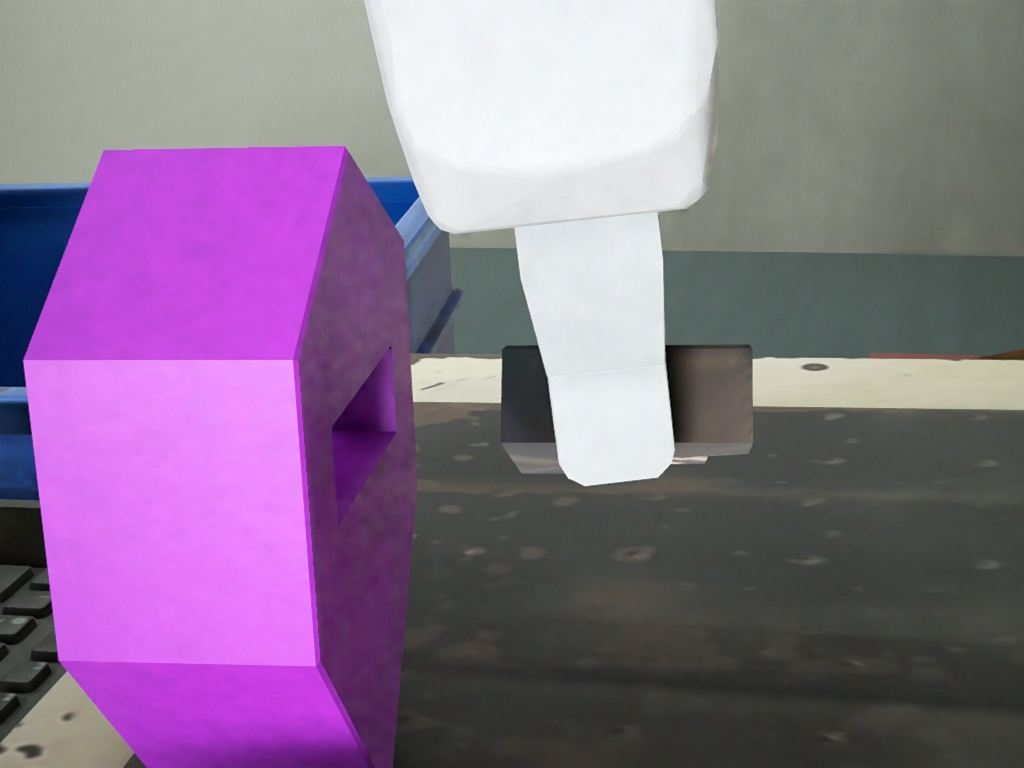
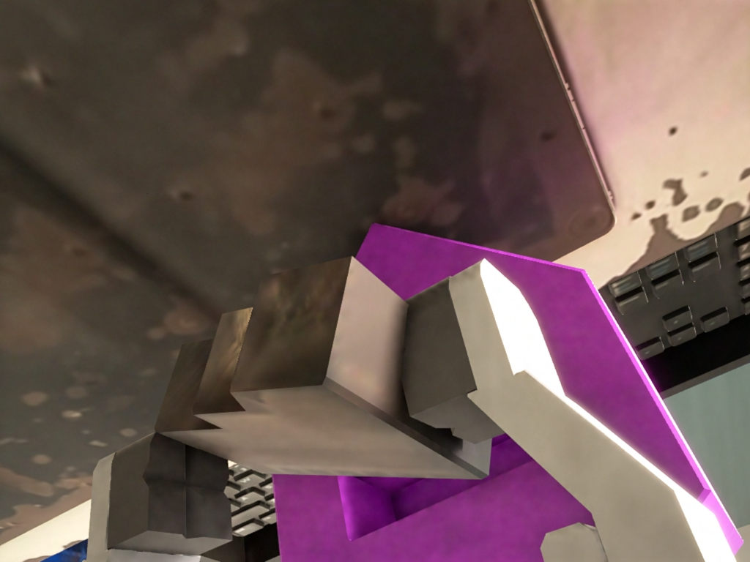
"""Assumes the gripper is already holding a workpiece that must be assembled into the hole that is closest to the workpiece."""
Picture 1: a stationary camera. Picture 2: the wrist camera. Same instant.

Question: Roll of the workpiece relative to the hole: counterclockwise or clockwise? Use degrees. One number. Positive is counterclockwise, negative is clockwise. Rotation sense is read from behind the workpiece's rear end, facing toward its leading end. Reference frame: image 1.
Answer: -25

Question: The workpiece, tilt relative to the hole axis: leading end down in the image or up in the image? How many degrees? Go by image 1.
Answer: 0°

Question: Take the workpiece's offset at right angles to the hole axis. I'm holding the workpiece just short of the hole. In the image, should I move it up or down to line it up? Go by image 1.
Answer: down

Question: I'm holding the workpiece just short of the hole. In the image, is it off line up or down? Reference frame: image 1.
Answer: up

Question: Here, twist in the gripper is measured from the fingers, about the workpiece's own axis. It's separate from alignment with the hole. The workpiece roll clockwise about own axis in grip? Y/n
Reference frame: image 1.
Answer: yes

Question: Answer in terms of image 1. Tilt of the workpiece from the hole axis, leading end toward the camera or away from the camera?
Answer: toward

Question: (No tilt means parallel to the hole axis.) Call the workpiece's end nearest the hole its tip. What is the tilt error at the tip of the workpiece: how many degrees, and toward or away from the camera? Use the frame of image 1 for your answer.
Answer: 3° toward the camera

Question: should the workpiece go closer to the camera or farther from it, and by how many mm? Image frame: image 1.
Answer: closer to the camera, 1.2 mm

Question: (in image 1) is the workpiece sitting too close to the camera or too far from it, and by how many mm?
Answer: too far from the camera, 1.2 mm

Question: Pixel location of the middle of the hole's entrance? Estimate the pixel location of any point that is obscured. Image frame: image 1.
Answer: x=366, y=429

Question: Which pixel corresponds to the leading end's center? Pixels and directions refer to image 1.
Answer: x=512, y=413

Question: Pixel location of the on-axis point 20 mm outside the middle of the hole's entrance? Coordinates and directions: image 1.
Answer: x=479, y=430

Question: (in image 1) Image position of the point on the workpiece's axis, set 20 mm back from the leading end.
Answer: x=627, y=413

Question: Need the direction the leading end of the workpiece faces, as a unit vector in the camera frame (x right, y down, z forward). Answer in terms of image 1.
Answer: [-1.00, 0.00, 0.08]

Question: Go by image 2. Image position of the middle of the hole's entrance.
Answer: x=440, y=457

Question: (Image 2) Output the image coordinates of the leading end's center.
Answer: x=369, y=431

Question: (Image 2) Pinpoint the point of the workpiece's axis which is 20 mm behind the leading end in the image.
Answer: x=294, y=392

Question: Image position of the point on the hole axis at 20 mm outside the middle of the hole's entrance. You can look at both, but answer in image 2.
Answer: x=391, y=425

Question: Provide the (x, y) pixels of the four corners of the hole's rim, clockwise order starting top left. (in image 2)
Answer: x=335, y=467, x=534, y=369, x=567, y=444, x=348, y=542

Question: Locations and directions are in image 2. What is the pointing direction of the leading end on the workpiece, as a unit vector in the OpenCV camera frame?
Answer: [0.58, 0.47, 0.67]

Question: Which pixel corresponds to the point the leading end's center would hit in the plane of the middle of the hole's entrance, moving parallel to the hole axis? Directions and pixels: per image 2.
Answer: x=435, y=471

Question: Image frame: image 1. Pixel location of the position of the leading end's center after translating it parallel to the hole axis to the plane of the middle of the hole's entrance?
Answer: x=368, y=413

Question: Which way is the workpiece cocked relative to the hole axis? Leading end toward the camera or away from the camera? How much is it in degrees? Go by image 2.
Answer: 3° toward

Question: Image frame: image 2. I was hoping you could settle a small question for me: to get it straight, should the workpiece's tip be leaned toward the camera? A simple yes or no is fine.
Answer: No
